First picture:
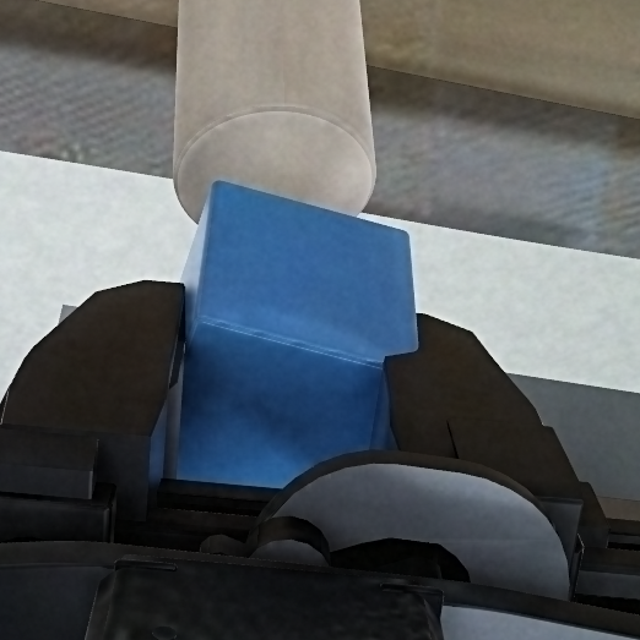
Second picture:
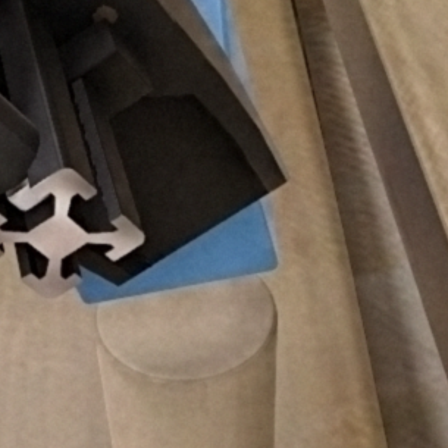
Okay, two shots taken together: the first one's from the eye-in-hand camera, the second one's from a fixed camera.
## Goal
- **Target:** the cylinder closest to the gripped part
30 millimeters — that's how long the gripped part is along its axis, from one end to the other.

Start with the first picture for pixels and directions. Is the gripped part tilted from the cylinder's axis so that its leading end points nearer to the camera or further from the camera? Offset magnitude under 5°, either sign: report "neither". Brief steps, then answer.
If it were straight, the gripped part would be seen about 50° from end-on
It's seen about 36° from end-on
Its back end leans 50 - 36 = 14° nearer to the camera, so its leading end points further from the camera
Final answer: further
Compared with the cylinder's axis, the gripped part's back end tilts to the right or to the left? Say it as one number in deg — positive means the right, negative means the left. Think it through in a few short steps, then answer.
Leading end at [281, 286]
20 mm back along its center line: [276, 381]
If it were straight, that would be at [285, 406]
The difference has a component of 7.9 px to the left
At about 7.95 px/mm, that's 7.9 / 7.95 = 1.0 mm
Its back end leans asin(1.0 / 20) = 3° that way, so its leading end points to the right
Final answer: -3
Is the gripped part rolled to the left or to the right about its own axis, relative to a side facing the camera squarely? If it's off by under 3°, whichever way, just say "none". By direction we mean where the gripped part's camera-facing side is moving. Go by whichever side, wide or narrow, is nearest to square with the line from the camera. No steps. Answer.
right
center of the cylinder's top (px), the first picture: [274, 184]
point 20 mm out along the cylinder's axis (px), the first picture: [277, 289]
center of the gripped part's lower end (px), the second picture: [177, 217]
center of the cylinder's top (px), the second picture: [185, 311]
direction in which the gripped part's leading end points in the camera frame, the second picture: [0.21, 0.56, 0.80]
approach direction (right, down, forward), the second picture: [0.01, 0.68, 0.73]
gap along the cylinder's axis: 19.6 mm
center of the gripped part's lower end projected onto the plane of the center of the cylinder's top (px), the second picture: [184, 309]
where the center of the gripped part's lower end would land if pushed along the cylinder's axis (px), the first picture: [277, 184]
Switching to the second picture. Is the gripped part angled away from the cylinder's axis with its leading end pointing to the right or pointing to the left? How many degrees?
right, 12°
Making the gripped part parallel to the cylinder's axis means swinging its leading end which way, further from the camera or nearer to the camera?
nearer
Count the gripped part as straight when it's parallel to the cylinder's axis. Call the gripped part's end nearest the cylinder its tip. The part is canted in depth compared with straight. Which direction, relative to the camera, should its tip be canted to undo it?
Toward the camera
